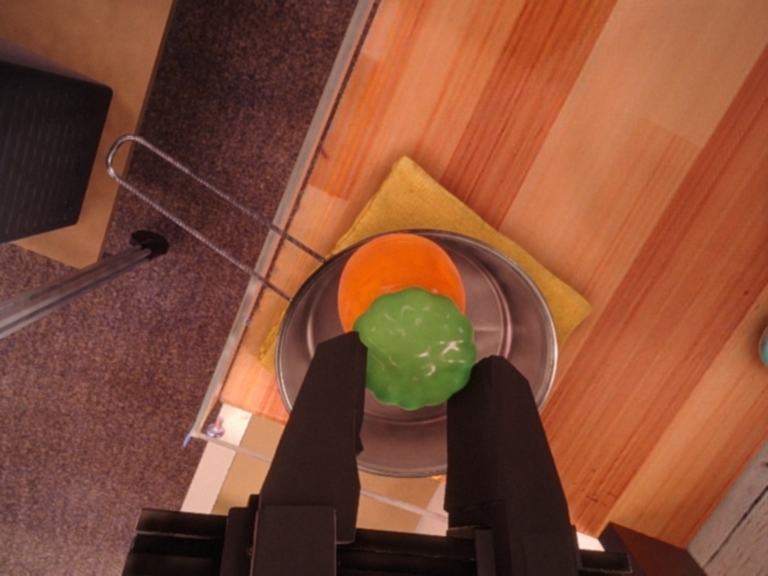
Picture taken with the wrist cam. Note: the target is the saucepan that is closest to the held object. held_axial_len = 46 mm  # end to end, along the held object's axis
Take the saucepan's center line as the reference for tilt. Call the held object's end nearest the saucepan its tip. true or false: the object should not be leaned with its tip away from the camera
false
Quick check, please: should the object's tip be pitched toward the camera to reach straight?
No
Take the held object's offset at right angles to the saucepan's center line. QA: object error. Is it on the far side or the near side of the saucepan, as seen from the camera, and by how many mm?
Near side, 30.6 mm
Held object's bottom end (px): (399, 291)
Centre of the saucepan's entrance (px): (417, 366)
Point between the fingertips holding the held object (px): (406, 359)
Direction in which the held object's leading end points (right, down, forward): [-0.05, -0.37, 0.93]
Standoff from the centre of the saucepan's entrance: 7.9 mm
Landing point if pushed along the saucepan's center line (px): (397, 284)
